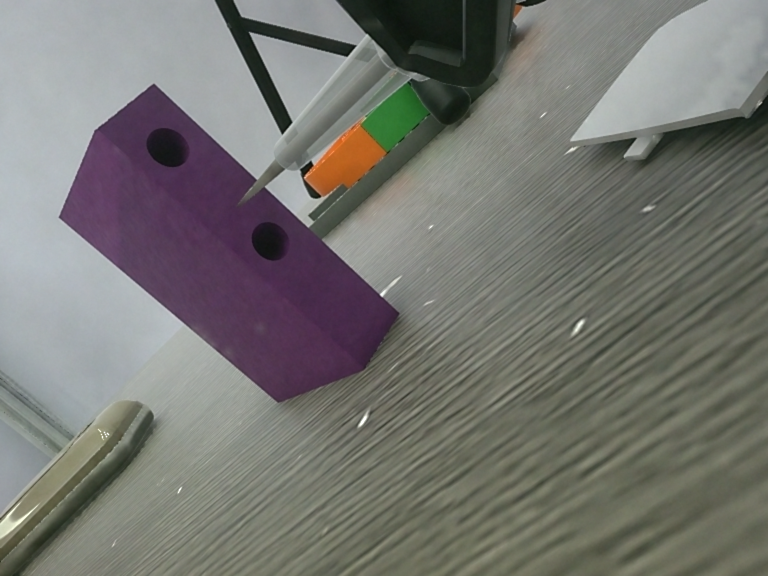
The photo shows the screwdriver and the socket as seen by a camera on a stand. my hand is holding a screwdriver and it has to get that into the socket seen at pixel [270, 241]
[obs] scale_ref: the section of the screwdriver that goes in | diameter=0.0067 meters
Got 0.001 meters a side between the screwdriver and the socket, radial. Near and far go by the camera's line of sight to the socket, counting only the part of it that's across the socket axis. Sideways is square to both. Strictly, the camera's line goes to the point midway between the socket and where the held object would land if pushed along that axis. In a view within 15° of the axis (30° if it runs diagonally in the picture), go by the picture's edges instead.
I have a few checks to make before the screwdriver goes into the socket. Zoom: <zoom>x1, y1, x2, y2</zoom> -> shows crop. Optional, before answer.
<zoom>130, 110, 340, 320</zoom>
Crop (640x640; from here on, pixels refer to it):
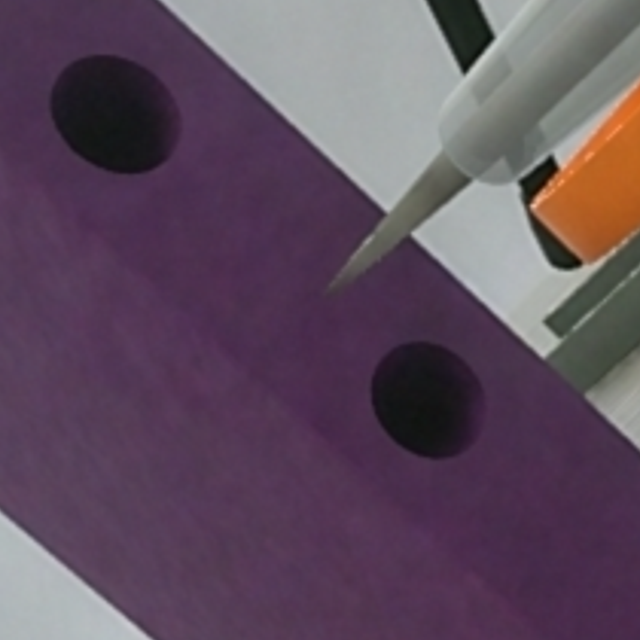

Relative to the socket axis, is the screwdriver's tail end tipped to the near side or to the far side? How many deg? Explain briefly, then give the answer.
If it were straight, the screwdriver would be seen about 32° from end-on
It's seen about 31° from end-on
Its tail end leans 32 - 31 = 1° to the near side, so its leading end points to the far side
Answer: near side, 1 deg

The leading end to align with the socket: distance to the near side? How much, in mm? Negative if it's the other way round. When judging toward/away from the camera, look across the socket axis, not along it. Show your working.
Leading end at (338, 282), socket at (429, 399)
Gap along the axis ≈ 2.7 mm
Pushed straight in, it lands at (324, 297)
Its miss has a component of 3.3 px to the near side
Scale that way ≈ 12.51 px/mm
Offset = 3.3 / 12.51 = 0.3 mm
Answer: -0.3

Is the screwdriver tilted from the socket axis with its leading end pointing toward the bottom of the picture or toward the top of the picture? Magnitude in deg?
up, 1 deg

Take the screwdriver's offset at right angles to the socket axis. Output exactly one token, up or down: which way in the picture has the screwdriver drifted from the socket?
up

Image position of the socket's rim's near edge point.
(391, 438)

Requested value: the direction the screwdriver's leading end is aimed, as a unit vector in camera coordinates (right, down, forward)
[-0.53, 0.26, 0.80]

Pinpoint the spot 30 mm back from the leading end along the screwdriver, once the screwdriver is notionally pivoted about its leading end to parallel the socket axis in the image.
(537, 71)
